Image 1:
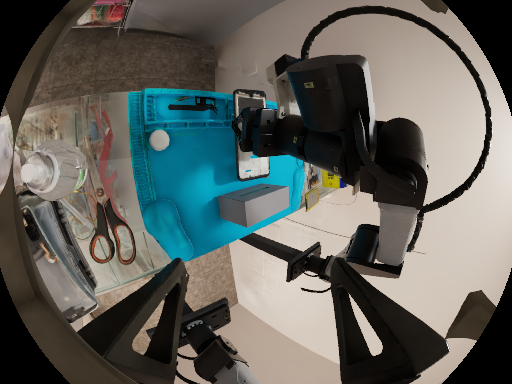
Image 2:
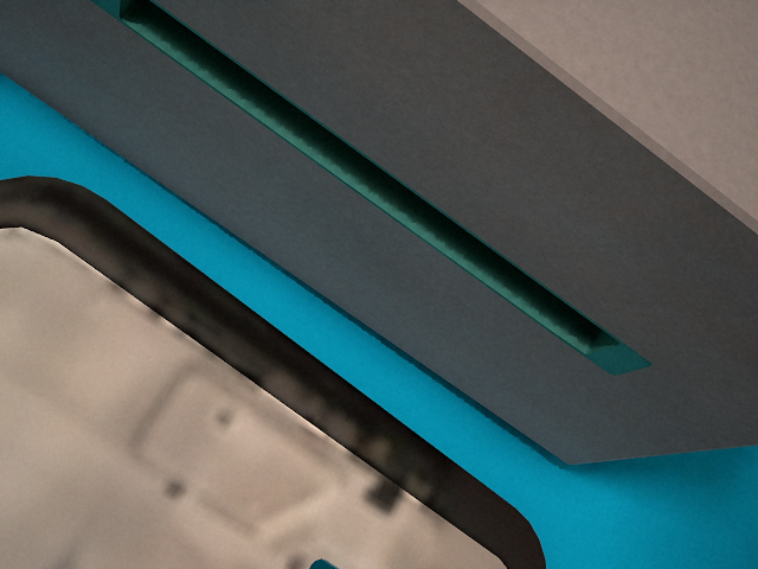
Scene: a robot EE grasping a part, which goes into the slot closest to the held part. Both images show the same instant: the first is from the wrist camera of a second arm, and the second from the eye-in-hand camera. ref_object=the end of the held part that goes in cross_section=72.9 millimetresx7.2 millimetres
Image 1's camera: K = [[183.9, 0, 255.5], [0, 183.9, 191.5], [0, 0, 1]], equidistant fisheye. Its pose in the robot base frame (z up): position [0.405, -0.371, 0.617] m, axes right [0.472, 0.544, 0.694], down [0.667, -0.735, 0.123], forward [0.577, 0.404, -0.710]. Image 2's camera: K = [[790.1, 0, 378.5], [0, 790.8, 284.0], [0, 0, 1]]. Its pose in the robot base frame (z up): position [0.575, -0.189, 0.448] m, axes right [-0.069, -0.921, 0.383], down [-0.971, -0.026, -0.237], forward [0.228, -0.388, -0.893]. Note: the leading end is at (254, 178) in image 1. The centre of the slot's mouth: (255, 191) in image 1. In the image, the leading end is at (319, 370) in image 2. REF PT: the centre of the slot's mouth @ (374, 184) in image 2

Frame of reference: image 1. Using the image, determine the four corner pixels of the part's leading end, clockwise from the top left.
(239, 181), (266, 176), (268, 176), (241, 182)

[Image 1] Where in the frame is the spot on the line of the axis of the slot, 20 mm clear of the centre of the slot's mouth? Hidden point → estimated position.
(254, 181)

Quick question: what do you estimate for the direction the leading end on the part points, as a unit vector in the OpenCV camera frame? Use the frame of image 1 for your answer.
[0.07, 0.97, 0.25]

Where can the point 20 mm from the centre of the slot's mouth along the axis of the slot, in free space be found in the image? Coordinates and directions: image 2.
(290, 313)

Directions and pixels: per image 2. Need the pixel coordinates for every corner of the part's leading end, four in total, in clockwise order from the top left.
(63, 163), (547, 530), (509, 524), (53, 185)

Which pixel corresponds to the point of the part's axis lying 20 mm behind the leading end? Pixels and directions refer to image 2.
(214, 544)

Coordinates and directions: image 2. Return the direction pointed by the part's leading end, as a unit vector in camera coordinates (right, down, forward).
[0.47, -0.78, 0.42]

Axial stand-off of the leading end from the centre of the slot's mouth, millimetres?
25.3 mm

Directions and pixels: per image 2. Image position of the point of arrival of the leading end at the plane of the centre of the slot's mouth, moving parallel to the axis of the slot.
(427, 194)

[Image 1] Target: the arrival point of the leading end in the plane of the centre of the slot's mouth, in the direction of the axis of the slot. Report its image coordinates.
(255, 192)

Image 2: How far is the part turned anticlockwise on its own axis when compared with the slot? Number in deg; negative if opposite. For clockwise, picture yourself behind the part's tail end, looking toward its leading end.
-9.8

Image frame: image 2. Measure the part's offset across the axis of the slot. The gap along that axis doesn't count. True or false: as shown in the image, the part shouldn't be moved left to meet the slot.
False

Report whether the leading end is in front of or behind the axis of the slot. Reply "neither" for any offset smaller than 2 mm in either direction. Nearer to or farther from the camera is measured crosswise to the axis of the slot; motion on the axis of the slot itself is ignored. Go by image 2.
In front

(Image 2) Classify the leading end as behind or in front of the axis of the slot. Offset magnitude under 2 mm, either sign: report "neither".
In front

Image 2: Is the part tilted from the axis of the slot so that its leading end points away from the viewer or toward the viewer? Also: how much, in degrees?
Away, 0.6 degrees

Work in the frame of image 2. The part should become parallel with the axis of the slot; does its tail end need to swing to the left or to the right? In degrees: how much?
Left, 0.3 degrees

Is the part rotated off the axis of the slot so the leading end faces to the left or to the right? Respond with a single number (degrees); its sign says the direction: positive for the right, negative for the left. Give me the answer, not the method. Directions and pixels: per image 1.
-0.3
